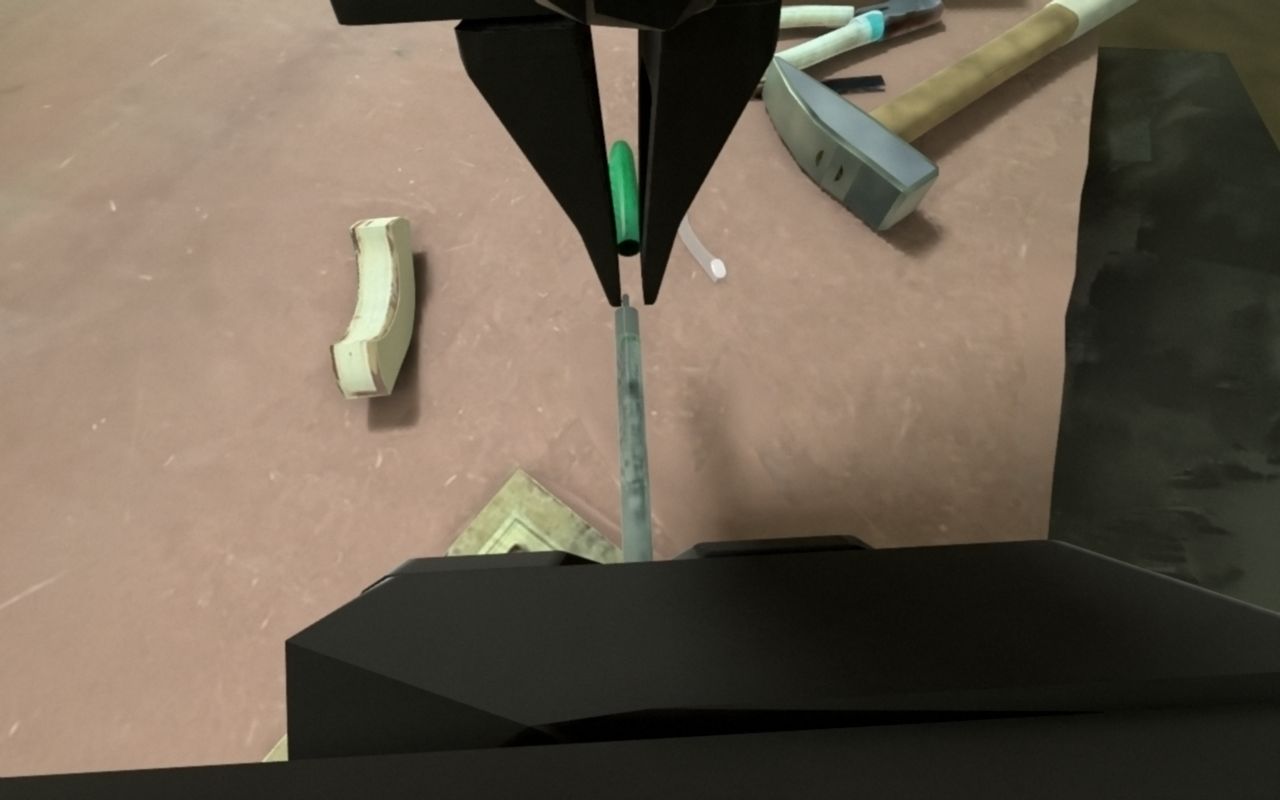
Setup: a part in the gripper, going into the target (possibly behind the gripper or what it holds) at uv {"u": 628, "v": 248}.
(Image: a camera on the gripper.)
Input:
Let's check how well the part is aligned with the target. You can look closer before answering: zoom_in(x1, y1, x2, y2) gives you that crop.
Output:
zoom_in(540, 210, 720, 390)
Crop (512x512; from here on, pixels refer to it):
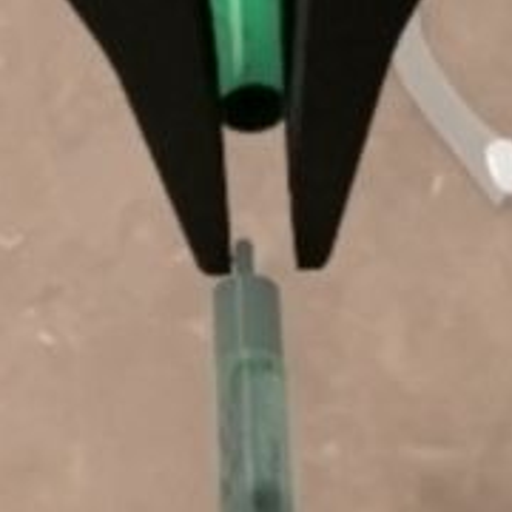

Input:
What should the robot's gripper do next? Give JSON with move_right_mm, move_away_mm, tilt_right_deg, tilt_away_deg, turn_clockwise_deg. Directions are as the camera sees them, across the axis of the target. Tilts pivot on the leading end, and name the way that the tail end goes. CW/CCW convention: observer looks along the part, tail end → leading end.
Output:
{"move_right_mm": 2.1, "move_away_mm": 0.8, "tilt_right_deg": 1, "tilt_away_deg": 3, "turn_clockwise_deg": 0}

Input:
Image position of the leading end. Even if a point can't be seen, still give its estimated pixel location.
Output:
[243, 240]

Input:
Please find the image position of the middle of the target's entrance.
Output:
[252, 108]

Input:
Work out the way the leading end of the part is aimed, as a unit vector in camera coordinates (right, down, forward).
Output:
[-0.05, -0.90, 0.43]

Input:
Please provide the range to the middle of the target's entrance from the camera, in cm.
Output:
16.5 cm

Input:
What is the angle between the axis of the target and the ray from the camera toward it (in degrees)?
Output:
50°

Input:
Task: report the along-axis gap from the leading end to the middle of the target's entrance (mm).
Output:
18.3 mm

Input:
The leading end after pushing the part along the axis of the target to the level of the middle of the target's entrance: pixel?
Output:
[233, 105]

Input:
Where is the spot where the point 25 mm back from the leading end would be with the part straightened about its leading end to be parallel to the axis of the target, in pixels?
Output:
[258, 445]
